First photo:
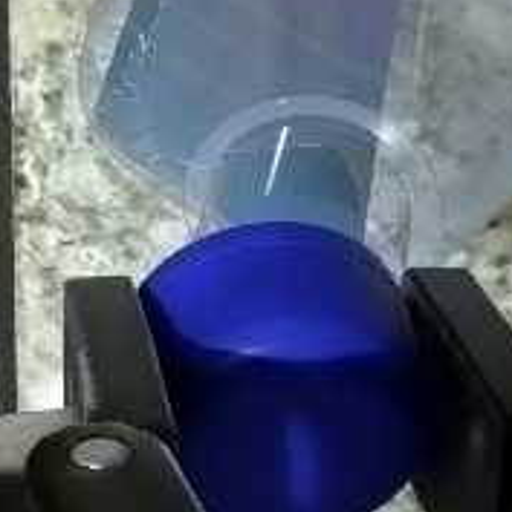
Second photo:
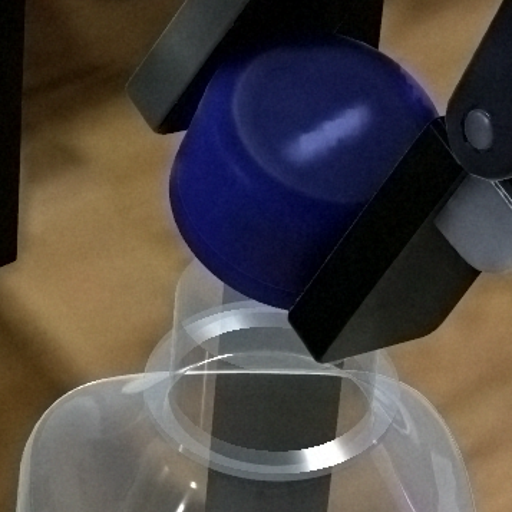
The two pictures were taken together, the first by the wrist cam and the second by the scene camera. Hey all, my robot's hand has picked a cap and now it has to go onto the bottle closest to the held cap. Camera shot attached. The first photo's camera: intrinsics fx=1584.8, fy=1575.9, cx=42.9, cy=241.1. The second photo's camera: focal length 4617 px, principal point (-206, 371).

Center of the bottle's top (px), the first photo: (292, 282)
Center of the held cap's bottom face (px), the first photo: (261, 333)
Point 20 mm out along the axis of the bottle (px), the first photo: (271, 403)
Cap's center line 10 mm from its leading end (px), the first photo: (275, 395)
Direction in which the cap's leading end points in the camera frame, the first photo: [-0.04, -0.59, 0.80]
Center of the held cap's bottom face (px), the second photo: (291, 209)
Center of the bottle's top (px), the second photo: (279, 300)
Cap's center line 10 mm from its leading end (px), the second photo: (313, 161)
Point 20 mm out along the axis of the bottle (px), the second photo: (290, 180)
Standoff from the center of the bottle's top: 12.2 mm
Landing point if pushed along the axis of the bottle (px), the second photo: (284, 281)
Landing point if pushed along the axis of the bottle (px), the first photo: (274, 262)

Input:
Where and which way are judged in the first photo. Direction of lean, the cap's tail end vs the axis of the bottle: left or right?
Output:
Right

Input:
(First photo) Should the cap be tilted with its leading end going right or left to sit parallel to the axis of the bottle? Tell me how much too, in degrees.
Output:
15.2 degrees right

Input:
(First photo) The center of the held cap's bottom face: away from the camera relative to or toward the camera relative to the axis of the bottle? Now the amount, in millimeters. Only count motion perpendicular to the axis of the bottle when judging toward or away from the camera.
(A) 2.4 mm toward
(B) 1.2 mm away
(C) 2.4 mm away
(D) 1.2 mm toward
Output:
A

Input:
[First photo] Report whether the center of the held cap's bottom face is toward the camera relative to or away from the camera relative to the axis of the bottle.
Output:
Toward

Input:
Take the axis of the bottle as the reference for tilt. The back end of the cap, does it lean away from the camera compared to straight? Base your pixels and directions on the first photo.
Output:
No
